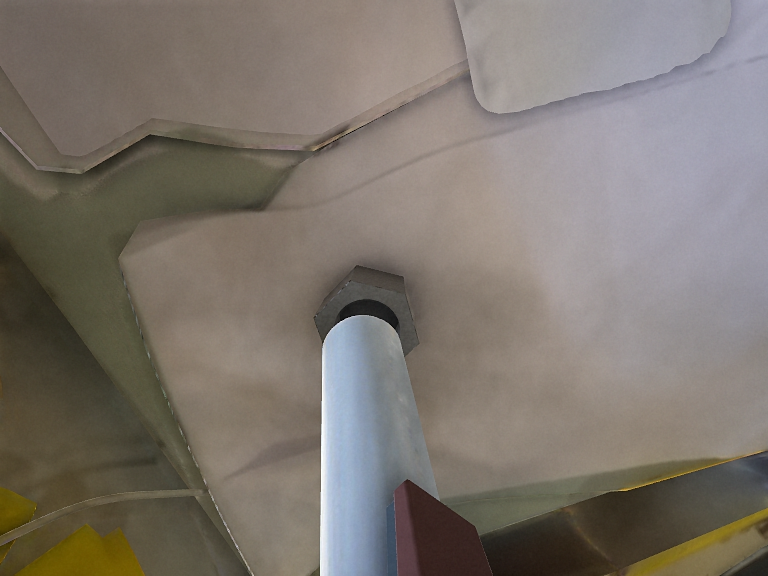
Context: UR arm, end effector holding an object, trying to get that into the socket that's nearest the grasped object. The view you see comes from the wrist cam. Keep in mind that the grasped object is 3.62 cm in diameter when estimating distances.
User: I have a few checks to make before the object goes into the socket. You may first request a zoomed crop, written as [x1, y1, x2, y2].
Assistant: [140, 146, 570, 576]
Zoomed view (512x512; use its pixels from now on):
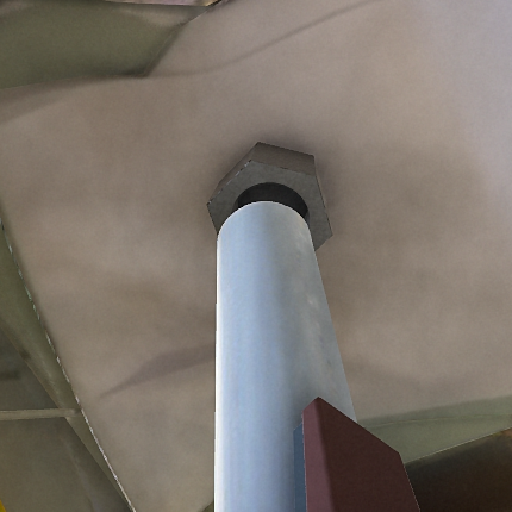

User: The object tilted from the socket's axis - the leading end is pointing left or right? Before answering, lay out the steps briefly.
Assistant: Leading end at (263, 238)
50 mm back along its center line: (274, 330)
If it were straight, that would be at (250, 314)
The difference has a component of 26.8 px right
At about 3.47 px/mm, that's 26.8 / 3.47 = 7.7 mm
Its tail end leans asin(7.7 / 50) = 9° that way, so its leading end points left
Answer: Left

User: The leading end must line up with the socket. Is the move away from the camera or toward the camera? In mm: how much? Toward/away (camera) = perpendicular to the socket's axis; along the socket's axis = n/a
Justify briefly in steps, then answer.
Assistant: Leading end at (263, 238), socket at (270, 220)
Gap along the axis ≈ 32.3 mm
Pushed straight in, it lands at (269, 209)
Its miss has a component of 11.0 px toward the camera
Scale that way ≈ 1.99 px/mm
Offset = 11.0 / 1.99 = 5.5 mm
Answer: Away, 5.5 mm

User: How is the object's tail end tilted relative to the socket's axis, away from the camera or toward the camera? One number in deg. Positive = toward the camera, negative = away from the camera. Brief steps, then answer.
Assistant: If it were straight, the object would be seen about 26° from end-on
It's seen about 32° from end-on
Its tail end leans 32 - 26 = 6° away from the camera, so its leading end points toward the camera
Answer: -6
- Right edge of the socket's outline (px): (309, 227)
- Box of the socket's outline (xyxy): [230, 182, 309, 256]
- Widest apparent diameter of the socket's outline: 80 px
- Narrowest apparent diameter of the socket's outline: 73 px
